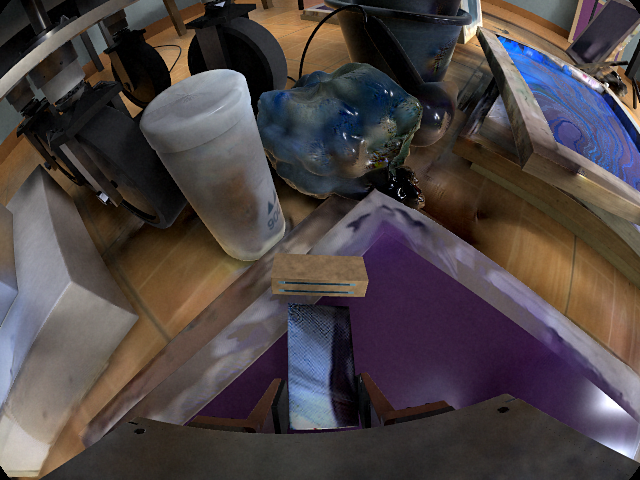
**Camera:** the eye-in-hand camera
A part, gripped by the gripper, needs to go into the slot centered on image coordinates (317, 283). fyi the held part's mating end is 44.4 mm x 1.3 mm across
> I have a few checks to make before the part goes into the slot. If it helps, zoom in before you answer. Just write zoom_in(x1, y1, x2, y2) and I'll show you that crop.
zoom_in(180, 270, 390, 480)
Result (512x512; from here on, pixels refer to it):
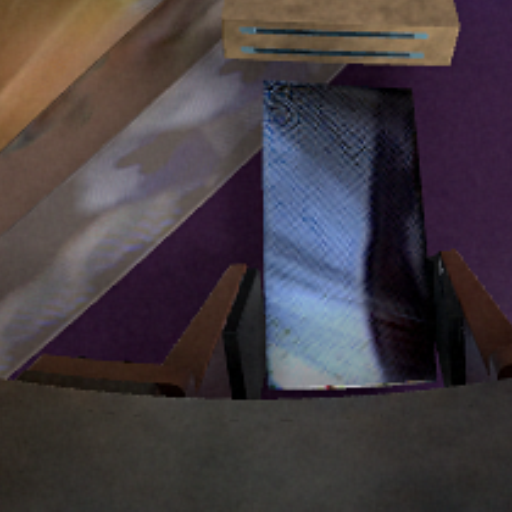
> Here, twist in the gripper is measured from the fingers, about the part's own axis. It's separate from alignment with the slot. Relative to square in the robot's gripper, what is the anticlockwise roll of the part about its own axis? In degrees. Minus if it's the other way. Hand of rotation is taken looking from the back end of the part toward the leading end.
-11
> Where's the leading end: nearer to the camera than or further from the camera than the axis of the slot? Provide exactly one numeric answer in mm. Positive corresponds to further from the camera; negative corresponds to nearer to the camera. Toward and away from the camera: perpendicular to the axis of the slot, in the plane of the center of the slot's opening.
+17.0
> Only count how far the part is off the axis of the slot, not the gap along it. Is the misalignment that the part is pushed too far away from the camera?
Yes
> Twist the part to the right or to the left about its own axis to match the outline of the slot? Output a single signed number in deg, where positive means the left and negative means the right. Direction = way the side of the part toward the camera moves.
+4
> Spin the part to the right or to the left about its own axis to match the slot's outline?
Left
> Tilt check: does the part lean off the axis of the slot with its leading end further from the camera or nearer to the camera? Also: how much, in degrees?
12 degrees nearer
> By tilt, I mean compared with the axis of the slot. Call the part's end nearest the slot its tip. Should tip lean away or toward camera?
away
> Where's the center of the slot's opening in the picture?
(334, 33)
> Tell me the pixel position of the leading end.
(338, 83)
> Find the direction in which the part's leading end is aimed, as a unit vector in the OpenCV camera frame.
[-0.05, -0.71, 0.70]
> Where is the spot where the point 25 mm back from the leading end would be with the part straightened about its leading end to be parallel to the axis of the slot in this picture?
(340, 151)
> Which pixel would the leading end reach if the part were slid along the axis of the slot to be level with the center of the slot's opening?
(337, 75)
